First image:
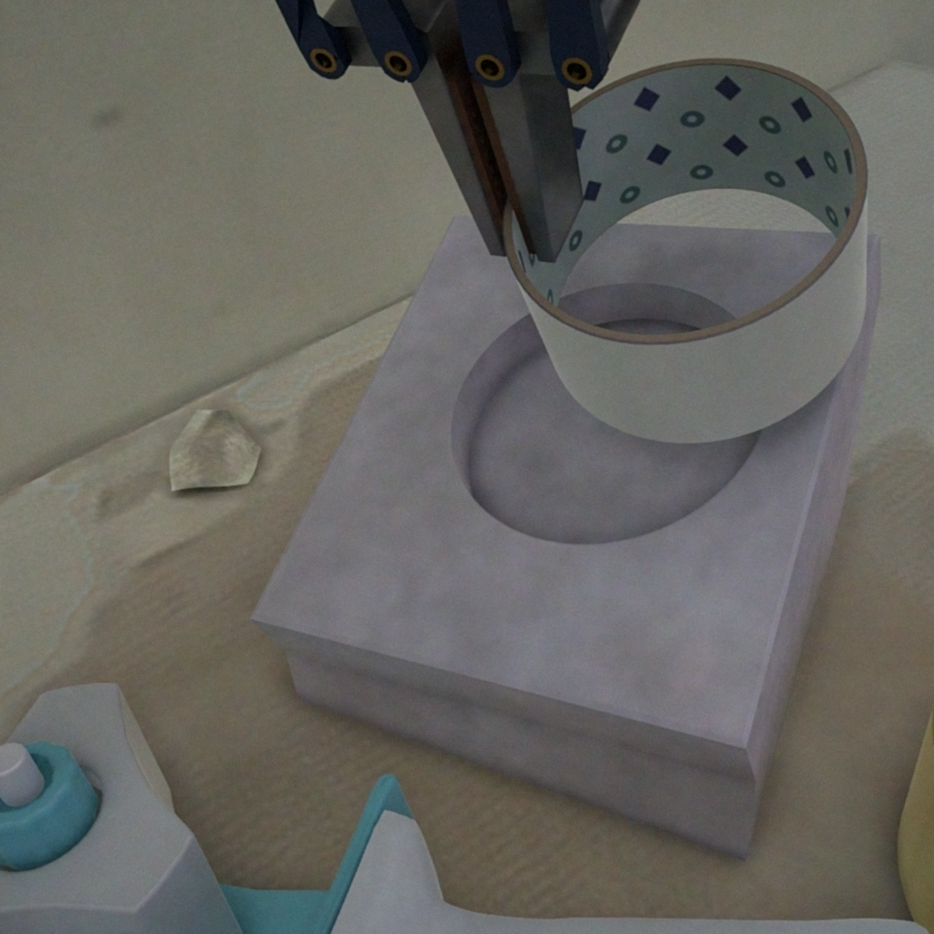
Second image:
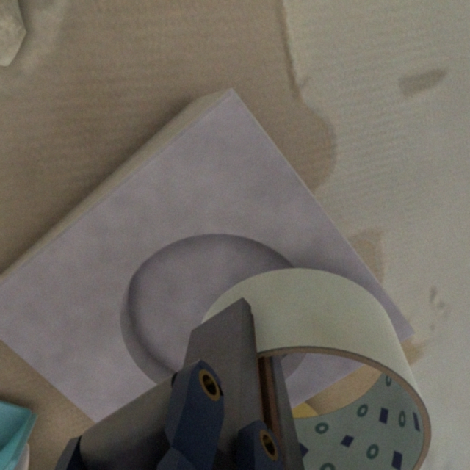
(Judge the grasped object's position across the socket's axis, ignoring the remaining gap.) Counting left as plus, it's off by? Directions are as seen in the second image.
-32.1 mm
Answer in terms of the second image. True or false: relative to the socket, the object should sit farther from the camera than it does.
False
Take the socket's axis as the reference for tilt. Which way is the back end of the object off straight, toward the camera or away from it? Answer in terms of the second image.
Away from the camera, by 6°.
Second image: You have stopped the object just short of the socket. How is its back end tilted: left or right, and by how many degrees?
Left, 3°
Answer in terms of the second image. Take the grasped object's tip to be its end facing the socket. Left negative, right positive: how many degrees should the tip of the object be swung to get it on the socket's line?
-3°
